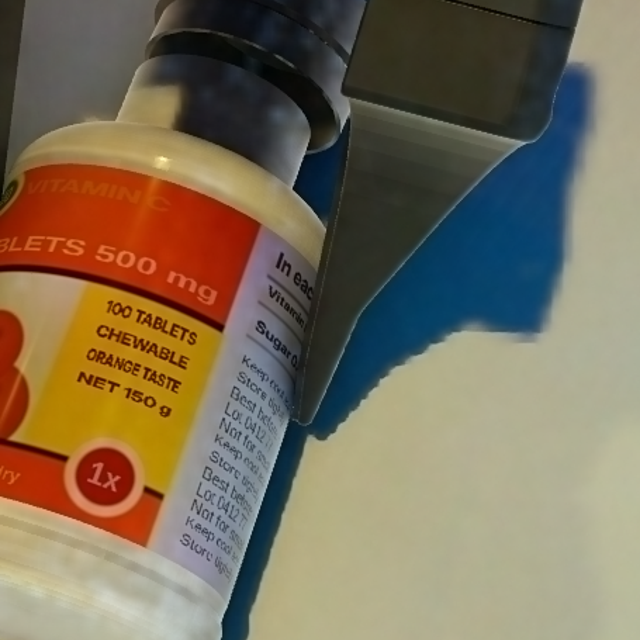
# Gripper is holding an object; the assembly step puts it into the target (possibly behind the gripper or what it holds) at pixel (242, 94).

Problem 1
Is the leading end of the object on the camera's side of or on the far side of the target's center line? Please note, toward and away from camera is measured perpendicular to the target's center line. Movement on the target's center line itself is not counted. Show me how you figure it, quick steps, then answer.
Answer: Leading end at (222, 109), target at (242, 94)
Gap along the axis ≈ 2.9 mm
Pushed straight in, it lands at (228, 95)
Its miss has a component of 6.9 px away from the camera
Scale that way ≈ 2.63 px/mm
Offset = 6.9 / 2.63 = 2.6 mm
So: Far side
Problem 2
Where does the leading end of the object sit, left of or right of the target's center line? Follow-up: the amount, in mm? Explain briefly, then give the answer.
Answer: Leading end at (222, 109), target at (242, 94)
Gap along the axis ≈ 2.9 mm
Pushed straight in, it lands at (228, 95)
Its miss has a component of 12.0 px left
Scale that way ≈ 5.83 px/mm
Offset = 12.0 / 5.83 = 2.1 mm
So: 2.1 mm left
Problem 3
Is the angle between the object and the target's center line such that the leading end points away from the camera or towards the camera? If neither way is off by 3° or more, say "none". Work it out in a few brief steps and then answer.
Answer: If it were straight, the object would be seen about 63° from end-on
It's seen about 62° from end-on
Its tail end leans 63 - 62 = 1° towards the camera, so its leading end points away from the camera
So: none
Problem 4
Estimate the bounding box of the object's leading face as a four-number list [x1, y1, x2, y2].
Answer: [134, 54, 310, 159]
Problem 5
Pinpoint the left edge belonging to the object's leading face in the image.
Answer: (135, 73)
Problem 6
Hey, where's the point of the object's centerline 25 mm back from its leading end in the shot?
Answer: (175, 232)
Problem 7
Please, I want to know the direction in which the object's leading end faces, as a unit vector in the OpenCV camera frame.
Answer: [0.26, -0.87, 0.42]
